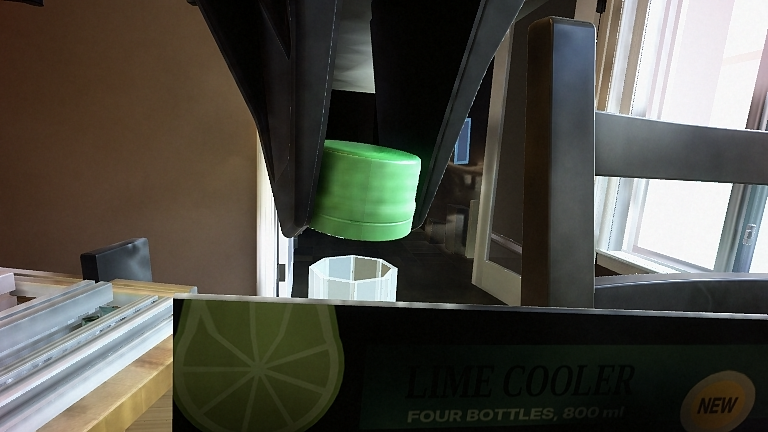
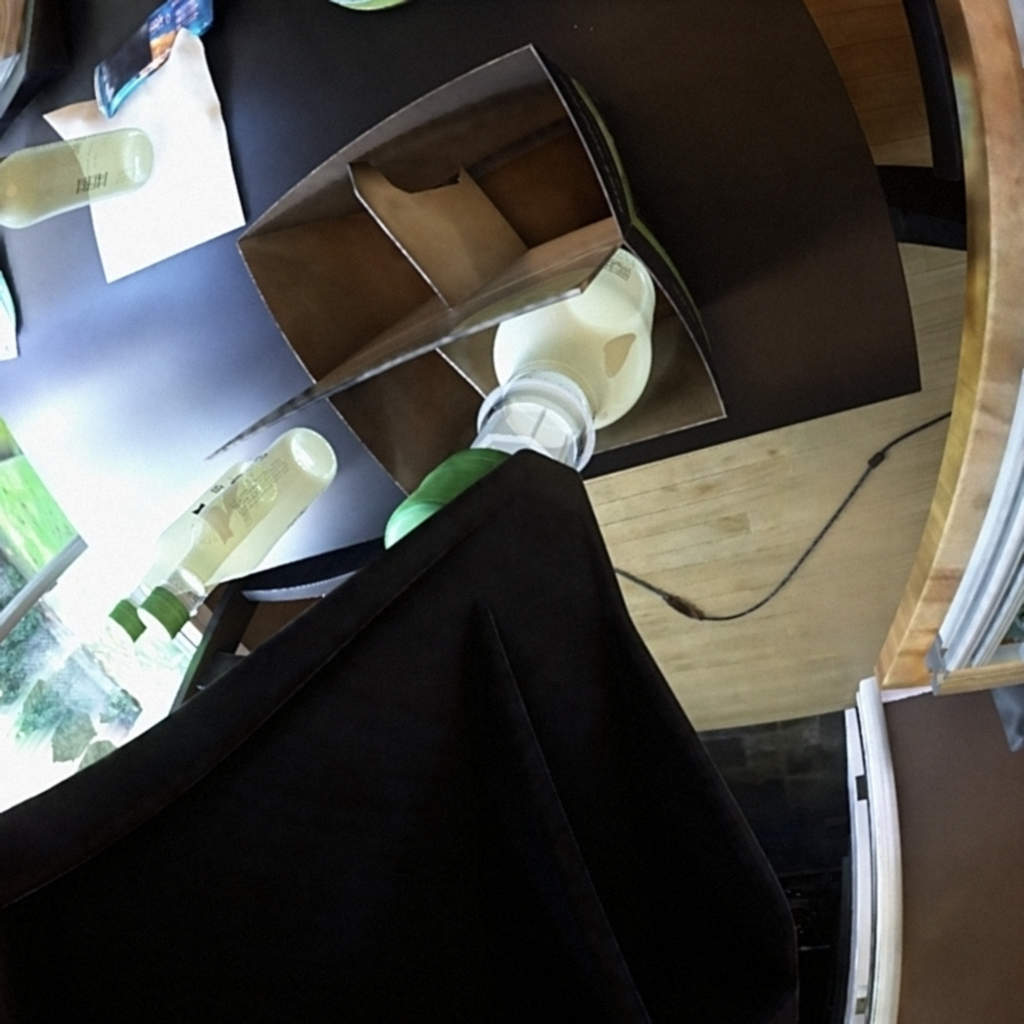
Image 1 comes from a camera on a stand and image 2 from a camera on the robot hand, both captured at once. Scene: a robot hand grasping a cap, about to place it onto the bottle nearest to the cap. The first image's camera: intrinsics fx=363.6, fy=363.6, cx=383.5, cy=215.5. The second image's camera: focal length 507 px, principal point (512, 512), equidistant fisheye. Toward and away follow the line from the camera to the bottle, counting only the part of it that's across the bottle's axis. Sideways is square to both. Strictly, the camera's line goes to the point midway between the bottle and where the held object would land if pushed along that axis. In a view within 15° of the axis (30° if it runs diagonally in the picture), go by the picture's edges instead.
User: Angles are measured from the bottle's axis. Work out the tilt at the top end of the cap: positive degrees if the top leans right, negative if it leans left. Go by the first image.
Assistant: +5°

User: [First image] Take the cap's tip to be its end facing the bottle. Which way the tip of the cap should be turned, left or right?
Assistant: It should be turned to the right.

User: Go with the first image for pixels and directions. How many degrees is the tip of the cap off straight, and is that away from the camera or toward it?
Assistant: 6°, away from the camera
